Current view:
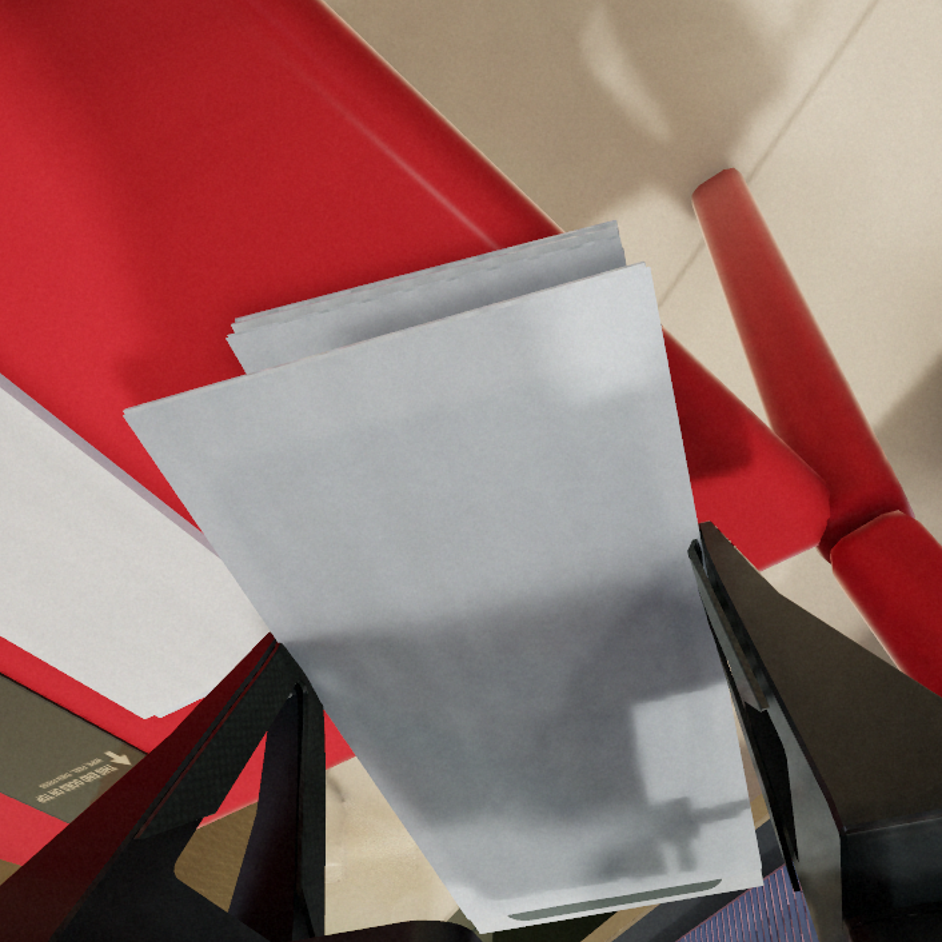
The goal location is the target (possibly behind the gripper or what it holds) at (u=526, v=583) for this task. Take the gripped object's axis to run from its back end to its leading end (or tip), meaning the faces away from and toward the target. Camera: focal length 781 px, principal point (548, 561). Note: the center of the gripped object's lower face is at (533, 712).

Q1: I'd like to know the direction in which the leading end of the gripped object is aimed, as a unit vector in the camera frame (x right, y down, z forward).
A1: [-0.04, -0.62, 0.78]
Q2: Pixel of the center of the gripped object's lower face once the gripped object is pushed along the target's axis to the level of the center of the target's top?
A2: (532, 553)
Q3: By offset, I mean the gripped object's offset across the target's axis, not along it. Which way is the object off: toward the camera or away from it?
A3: Toward the camera, 11.3 mm.
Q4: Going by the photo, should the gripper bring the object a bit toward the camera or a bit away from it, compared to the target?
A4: A bit away from the camera, 11.3 mm.
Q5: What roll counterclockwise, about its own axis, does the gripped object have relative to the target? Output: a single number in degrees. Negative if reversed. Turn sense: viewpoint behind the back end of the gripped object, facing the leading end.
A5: 1.1
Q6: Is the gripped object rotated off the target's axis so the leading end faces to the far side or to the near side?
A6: far side
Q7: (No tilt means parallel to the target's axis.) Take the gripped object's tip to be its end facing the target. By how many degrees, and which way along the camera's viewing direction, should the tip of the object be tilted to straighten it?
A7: 5.6° toward the camera
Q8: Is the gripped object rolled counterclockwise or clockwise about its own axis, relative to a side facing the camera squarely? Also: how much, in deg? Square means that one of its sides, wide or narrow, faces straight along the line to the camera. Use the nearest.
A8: 14.9° counterclockwise
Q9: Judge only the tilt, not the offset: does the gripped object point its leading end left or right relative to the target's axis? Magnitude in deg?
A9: 0.8° left
